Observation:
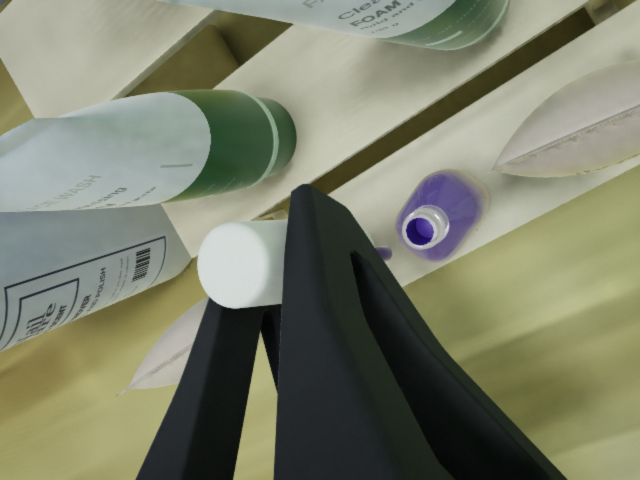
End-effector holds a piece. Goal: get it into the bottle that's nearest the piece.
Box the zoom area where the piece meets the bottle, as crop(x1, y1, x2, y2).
crop(360, 170, 480, 290)
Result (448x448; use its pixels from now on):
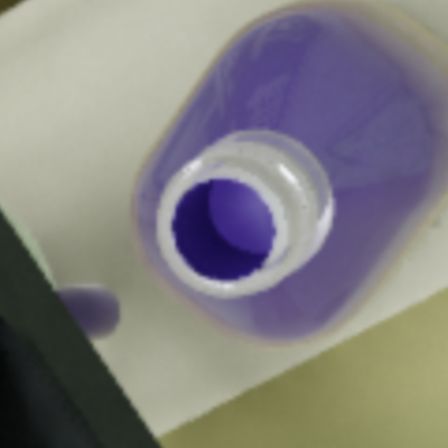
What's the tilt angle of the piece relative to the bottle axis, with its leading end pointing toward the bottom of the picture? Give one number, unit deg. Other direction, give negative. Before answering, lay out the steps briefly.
Leading end at [101, 312]
10 mm back along its center line: [43, 316]
If it were straight, that would be at [55, 345]
The difference has a component of 27.4 px toward the top of the picture
At about 15.06 px/mm, that's 27.4 / 15.06 = 1.8 mm
Its back end leans asin(1.8 / 10) = 10° that way, so its leading end points toward the bottom of the picture
=> 10
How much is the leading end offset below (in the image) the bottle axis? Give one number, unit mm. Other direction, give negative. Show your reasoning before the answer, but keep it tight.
Leading end at [101, 312], bottle at [222, 230]
Gap along the axis ≈ 46.5 mm
Pushed straight in, it lands at [262, 194]
Its miss has a component of 39.0 px toward the top of the picture
Scale that way ≈ 11.46 px/mm
Offset = 39.0 / 11.46 = 3.4 mm
=> -3.4
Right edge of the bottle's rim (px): [274, 234]
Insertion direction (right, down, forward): [0.39, -0.20, 0.90]
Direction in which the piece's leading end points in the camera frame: [0.46, -0.01, 0.89]
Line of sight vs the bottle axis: 18 degrees
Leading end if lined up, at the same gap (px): [53, 355]
